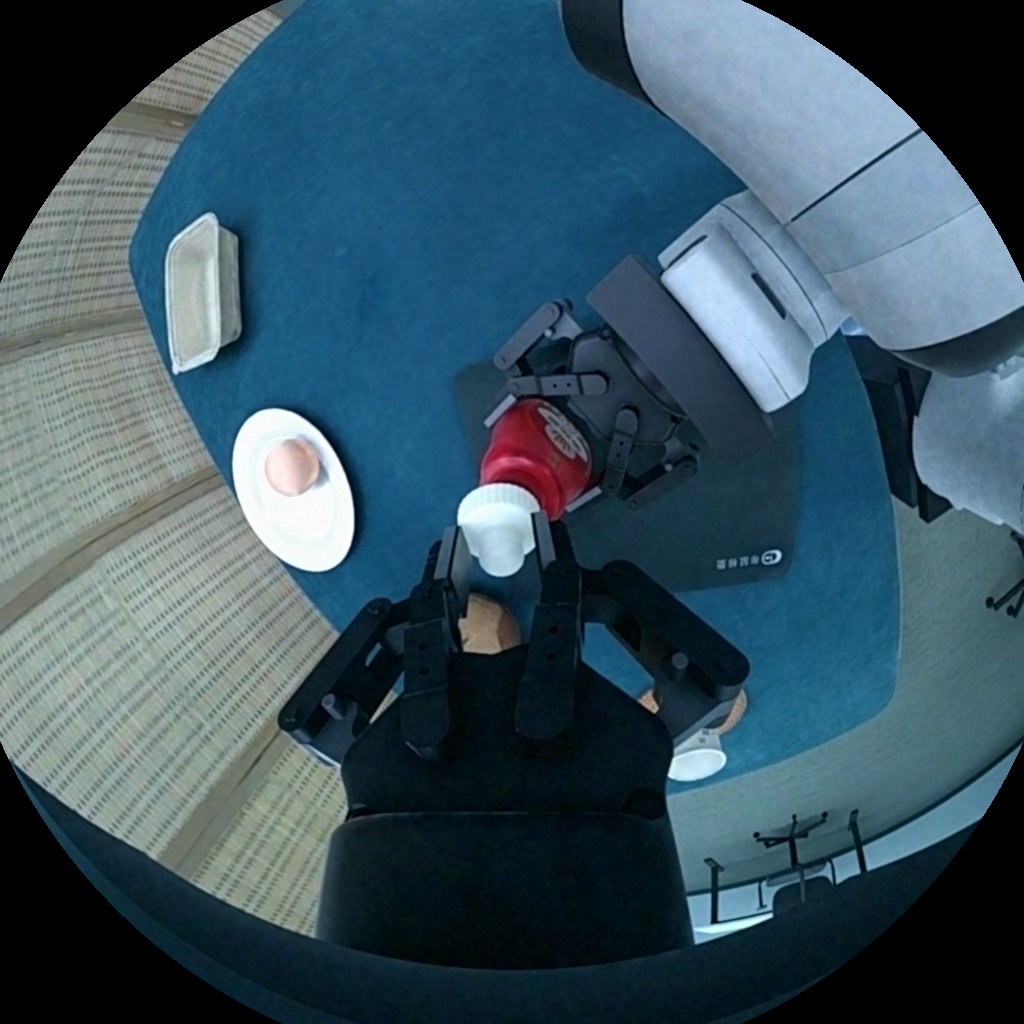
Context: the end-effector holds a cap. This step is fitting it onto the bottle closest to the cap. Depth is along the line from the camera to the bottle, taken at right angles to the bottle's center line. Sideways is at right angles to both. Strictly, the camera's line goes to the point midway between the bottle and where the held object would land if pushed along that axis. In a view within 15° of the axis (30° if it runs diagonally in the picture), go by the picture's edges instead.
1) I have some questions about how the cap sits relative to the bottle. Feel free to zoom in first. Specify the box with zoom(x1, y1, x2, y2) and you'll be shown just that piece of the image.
zoom(440, 450, 590, 600)
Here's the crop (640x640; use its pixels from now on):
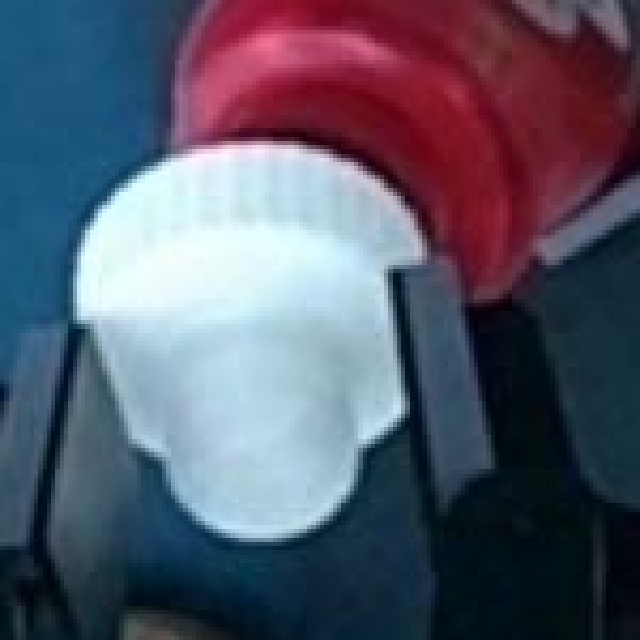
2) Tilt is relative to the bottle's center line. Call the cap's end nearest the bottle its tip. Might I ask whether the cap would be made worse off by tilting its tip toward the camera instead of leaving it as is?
Yes
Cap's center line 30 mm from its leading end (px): (263, 486)
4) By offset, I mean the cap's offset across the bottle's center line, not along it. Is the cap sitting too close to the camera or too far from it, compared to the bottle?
Too far
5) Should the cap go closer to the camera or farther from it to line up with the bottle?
Closer
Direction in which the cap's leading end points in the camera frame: [-0.06, -0.68, 0.73]
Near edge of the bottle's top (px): (371, 131)
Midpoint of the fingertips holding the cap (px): (255, 402)
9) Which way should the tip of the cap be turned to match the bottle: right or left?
Right
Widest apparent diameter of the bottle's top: 254 px
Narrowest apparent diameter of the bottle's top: 227 px
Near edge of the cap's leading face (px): (338, 155)
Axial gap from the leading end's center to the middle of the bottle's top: 13.0 mm
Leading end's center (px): (252, 277)
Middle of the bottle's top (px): (309, 233)
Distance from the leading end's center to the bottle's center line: 3.4 mm
